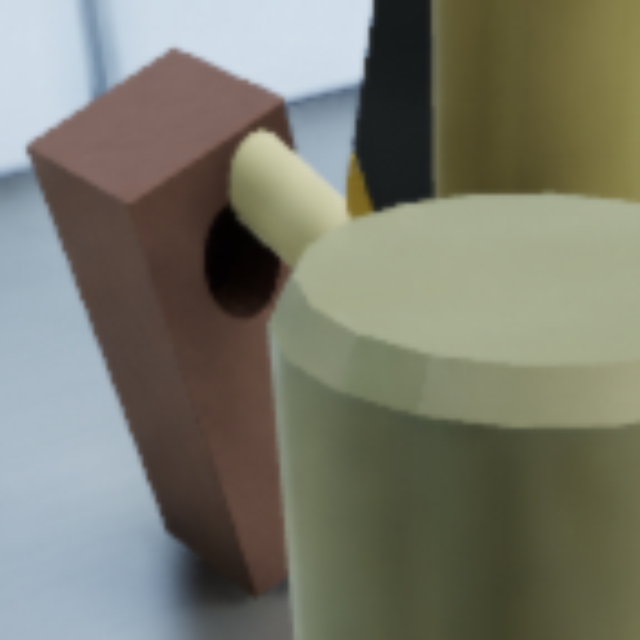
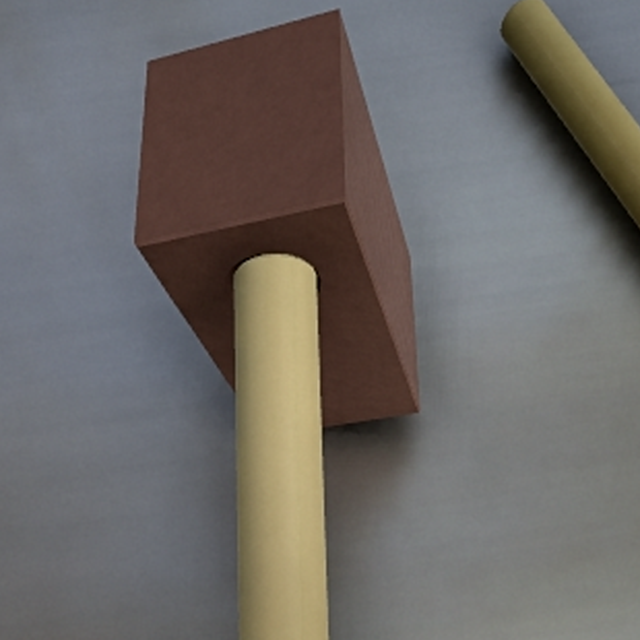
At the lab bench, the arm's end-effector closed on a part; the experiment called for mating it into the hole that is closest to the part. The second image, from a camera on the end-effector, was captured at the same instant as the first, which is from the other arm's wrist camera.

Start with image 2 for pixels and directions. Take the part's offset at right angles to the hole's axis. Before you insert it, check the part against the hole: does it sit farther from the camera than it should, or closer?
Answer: Closer
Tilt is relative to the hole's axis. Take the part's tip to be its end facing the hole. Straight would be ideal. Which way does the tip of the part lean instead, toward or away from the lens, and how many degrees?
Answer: Toward the lens, 9.8°
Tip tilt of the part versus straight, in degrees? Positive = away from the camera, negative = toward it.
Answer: -9.8°
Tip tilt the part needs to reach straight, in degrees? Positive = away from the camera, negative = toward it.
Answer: +9.8°
